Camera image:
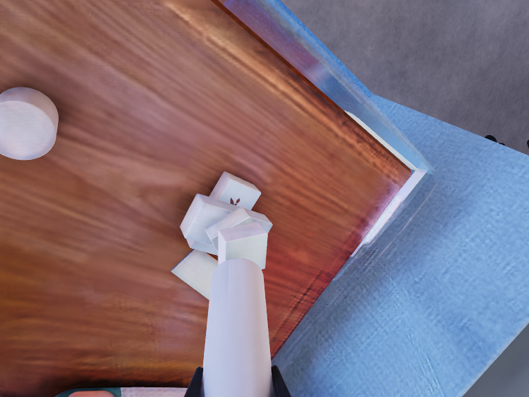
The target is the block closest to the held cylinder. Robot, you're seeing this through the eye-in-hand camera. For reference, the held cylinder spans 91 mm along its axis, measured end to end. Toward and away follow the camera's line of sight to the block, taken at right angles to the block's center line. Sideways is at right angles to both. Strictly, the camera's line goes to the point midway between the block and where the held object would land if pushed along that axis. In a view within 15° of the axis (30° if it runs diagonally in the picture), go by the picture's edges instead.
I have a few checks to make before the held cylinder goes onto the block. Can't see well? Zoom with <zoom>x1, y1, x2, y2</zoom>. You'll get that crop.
<zoom>110, 117, 390, 397</zoom>
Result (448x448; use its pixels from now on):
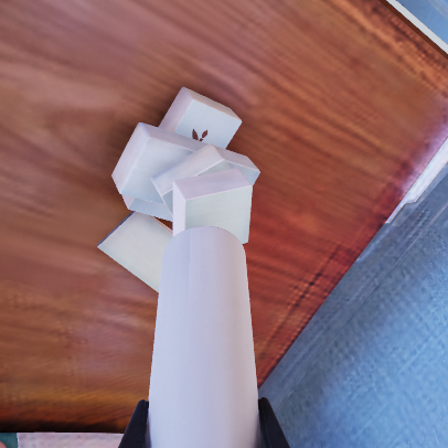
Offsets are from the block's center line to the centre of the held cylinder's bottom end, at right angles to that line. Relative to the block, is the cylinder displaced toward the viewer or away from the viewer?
Toward the viewer
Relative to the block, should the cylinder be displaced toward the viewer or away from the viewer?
Away from the viewer
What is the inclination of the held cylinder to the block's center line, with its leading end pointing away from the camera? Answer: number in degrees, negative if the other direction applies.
9
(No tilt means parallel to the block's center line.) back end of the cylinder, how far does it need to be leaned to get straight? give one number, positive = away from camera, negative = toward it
+9°
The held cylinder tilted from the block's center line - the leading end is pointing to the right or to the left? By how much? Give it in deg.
Right, 19°
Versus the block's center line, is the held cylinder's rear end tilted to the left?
Yes
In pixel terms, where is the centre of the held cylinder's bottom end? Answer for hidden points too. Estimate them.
[204, 257]
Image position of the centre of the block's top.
[218, 222]
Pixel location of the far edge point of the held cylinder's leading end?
[219, 284]
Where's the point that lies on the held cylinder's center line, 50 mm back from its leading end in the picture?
[206, 376]
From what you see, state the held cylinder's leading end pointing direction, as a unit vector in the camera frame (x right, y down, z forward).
[-0.08, -0.49, 0.87]
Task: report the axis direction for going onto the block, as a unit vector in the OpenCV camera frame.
[-0.43, -0.46, 0.78]
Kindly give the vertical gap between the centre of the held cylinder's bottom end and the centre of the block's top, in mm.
19.5 mm
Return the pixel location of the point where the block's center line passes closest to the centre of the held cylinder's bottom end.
[238, 252]
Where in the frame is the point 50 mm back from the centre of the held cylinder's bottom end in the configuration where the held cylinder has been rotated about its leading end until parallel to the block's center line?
[266, 363]
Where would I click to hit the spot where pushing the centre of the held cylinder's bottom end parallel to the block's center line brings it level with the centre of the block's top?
[185, 225]
